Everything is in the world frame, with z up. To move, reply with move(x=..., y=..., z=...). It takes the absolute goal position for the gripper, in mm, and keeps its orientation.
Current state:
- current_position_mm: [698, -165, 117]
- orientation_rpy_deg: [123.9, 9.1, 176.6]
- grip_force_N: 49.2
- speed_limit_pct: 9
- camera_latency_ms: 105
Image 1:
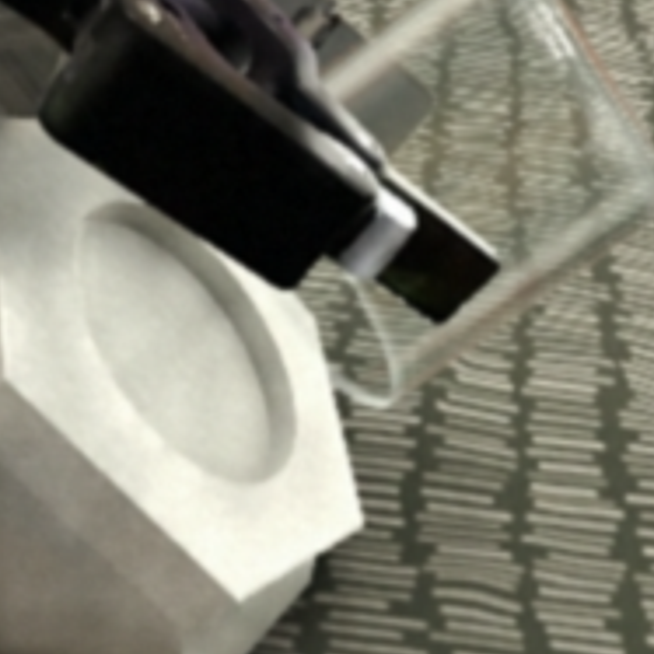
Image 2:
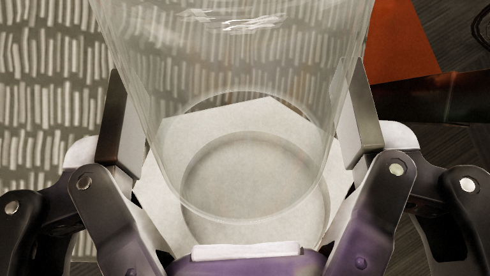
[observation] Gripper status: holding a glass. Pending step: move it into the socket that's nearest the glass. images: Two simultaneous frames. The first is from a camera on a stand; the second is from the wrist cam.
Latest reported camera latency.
105 ms
